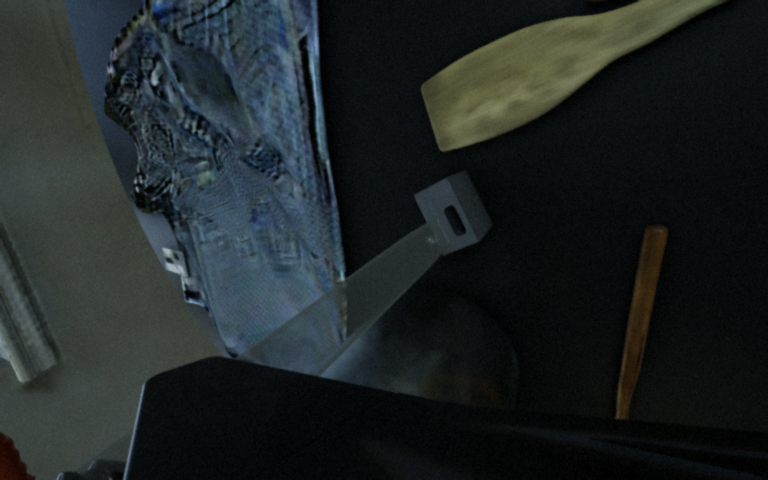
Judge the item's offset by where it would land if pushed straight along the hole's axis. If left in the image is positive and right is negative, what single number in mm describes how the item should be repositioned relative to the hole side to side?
-2.3 mm
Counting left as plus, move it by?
-2.3 mm
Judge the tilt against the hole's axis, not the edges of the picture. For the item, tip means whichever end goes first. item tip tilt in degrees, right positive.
-4
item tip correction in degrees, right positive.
4
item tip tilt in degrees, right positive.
-4
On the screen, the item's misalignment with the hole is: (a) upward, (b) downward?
(b) downward
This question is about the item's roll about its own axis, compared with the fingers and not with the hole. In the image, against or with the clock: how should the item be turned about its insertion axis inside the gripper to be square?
with the clock
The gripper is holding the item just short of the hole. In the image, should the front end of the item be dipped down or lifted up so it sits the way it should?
up
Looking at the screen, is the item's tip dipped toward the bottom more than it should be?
Yes
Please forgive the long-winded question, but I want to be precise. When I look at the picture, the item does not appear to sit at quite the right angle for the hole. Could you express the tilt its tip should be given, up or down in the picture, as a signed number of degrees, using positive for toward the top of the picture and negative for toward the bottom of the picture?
+4°
